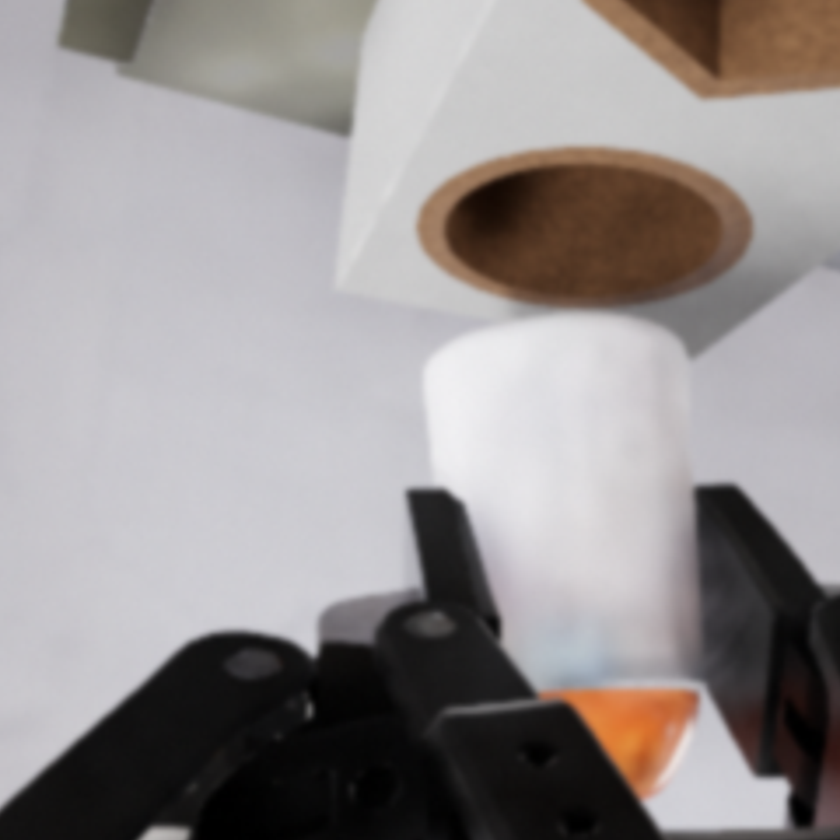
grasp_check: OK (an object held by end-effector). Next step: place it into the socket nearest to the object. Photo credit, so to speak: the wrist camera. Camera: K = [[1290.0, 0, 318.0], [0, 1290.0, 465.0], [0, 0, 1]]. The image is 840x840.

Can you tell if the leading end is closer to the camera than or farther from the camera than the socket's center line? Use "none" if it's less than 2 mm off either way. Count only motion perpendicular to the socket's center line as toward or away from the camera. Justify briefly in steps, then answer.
Leading end at (551, 354), socket at (580, 237)
Gap along the axis ≈ 13.8 mm
Pushed straight in, it lands at (557, 263)
Its miss has a component of 26.7 px farther from the camera
Scale that way ≈ 3.49 px/mm
Offset = 26.7 / 3.49 = 7.7 mm
=> Farther
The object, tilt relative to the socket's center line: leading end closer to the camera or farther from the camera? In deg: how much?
Closer, 5°
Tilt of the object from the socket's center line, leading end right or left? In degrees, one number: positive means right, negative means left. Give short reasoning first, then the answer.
Leading end at (551, 354)
30 mm back along its center line: (568, 571)
If it were straight, that would be at (539, 567)
The difference has a component of 29.3 px right
At about 7.84 px/mm, that's 29.3 / 7.84 = 3.7 mm
Its back end leans asin(3.7 / 30) = 7° that way, so its leading end points left
=> -7
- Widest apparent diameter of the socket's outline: 278 px
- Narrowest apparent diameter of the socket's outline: 133 px
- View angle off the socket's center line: 61°
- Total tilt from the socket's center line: 9°
